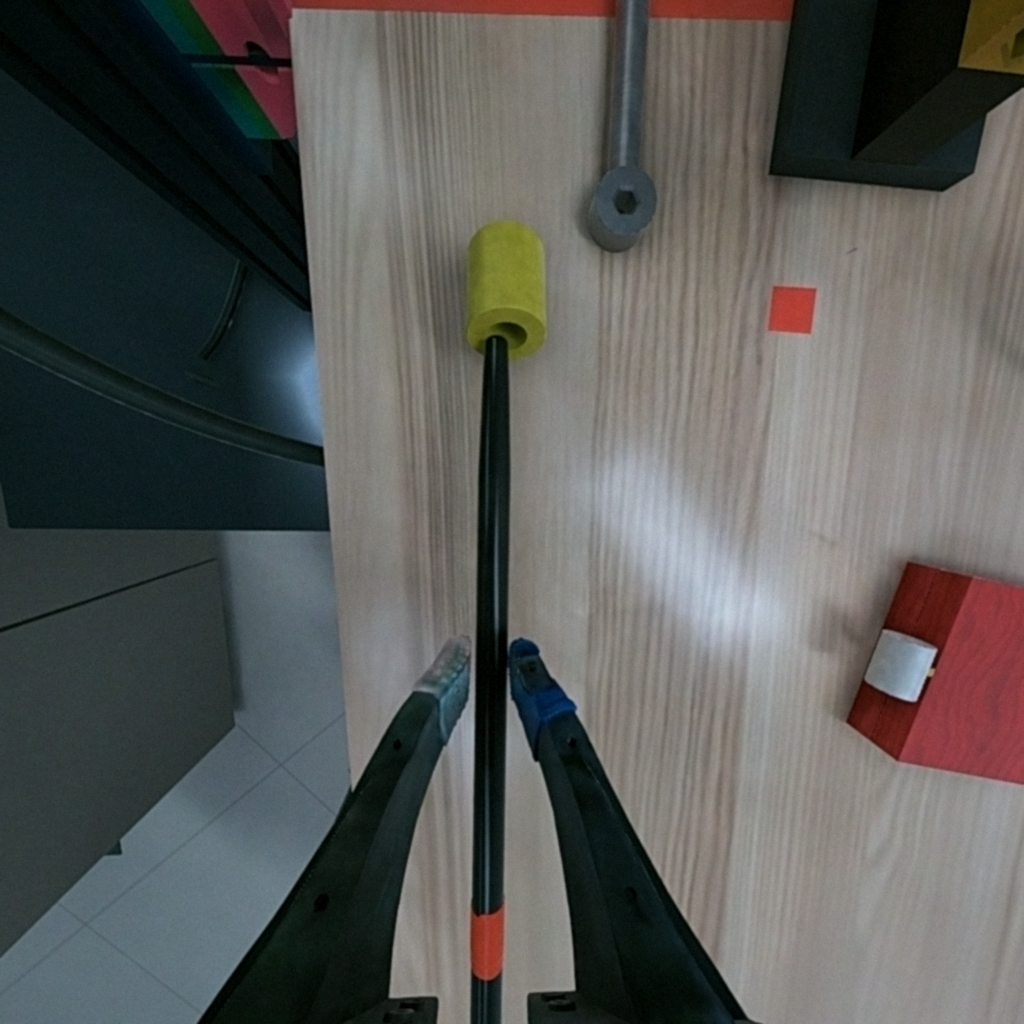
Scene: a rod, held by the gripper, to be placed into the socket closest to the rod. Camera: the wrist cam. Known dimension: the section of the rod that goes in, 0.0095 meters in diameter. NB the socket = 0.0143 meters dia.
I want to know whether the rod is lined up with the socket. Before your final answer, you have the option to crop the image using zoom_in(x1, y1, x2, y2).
zoom_in(440, 300, 570, 430)
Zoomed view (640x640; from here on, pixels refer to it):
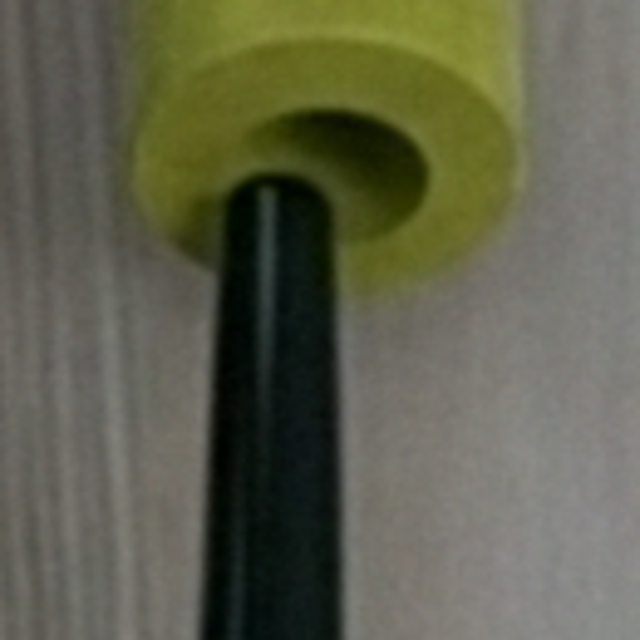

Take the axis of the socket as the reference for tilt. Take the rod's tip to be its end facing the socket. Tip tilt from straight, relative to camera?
11.8° toward the camera.

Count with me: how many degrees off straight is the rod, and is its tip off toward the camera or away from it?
11.8 degrees, toward the camera.

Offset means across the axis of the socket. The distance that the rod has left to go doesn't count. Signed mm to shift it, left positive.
-3.2 mm

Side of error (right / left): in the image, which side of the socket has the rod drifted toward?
Left

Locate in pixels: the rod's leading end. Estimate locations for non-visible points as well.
(279, 183)

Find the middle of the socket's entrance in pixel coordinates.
(326, 181)

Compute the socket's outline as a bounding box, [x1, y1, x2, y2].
[222, 108, 429, 247]

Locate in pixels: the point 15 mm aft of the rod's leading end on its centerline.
(275, 404)

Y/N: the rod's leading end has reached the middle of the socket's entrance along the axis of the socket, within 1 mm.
yes

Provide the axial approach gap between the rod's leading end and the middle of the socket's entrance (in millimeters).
0.3 mm

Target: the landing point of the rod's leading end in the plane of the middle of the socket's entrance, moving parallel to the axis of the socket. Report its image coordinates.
(279, 180)

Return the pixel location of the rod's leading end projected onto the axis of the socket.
(326, 185)

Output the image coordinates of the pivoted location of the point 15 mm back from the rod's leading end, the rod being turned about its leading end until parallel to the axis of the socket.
(279, 384)
